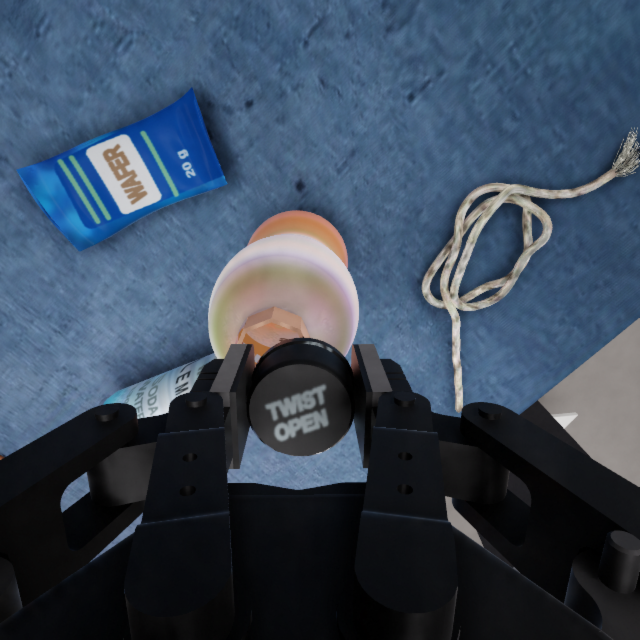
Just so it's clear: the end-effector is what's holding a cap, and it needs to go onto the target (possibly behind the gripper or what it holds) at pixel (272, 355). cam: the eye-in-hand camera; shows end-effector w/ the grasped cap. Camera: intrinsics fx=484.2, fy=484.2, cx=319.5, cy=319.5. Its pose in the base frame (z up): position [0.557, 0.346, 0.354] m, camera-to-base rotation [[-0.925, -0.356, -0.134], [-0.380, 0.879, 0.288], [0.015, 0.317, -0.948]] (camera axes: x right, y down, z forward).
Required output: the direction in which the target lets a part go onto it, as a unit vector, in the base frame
[0.00, 0.00, -1.00]
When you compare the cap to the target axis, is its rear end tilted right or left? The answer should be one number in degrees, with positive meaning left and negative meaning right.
0
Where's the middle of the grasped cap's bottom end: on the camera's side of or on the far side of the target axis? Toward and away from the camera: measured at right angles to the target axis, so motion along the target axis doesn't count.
Far side
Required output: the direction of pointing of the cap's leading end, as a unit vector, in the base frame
[-0.01, 0.02, -1.00]
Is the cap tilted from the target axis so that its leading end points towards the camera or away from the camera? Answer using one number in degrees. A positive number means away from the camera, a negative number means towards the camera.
+1
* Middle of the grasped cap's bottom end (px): (303, 386)
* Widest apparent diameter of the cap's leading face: 104 px
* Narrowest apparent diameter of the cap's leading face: 94 px
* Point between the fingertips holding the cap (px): (302, 379)
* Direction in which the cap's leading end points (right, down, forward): [-0.02, -0.30, 0.95]
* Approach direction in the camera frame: [-0.01, -0.32, 0.95]
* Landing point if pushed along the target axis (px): (303, 365)
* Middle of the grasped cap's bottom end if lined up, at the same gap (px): (268, 375)
